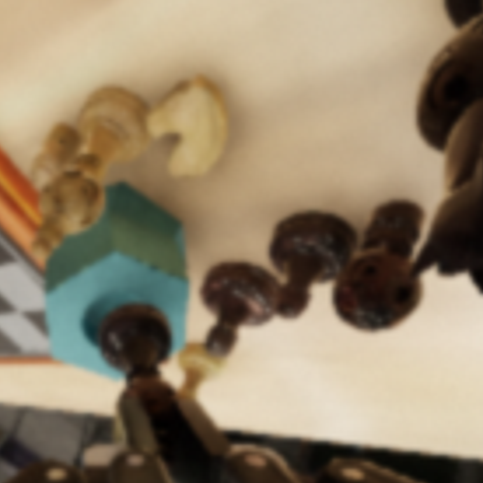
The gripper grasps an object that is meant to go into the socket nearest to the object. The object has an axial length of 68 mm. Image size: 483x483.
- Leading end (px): (133, 333)
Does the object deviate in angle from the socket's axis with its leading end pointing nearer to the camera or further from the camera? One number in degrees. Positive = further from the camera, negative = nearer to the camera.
1
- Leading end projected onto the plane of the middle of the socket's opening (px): (129, 311)
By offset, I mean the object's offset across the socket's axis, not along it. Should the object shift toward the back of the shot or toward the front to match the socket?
Toward the back
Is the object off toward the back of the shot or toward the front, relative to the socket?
Toward the front
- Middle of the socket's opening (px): (116, 323)
